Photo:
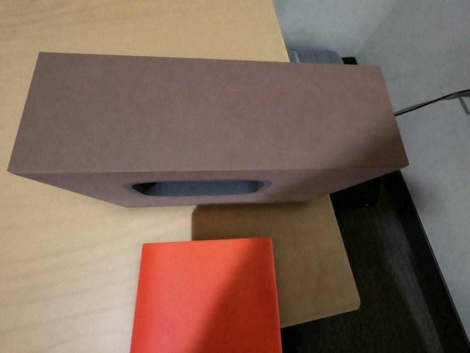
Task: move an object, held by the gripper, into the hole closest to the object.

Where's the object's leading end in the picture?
(209, 240)
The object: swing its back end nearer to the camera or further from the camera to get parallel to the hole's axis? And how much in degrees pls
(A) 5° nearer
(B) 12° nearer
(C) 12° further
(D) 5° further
D
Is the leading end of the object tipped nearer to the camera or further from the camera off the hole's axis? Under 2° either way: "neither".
Further
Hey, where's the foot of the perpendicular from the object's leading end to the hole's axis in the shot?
(201, 241)
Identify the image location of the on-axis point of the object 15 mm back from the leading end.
(209, 291)
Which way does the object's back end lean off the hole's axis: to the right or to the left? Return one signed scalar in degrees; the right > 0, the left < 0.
-1
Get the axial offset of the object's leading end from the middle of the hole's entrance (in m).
0.0173
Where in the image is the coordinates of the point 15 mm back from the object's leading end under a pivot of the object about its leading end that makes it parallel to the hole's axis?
(209, 290)
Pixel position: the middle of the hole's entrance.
(201, 189)
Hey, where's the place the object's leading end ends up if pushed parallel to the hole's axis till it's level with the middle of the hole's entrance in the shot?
(208, 190)
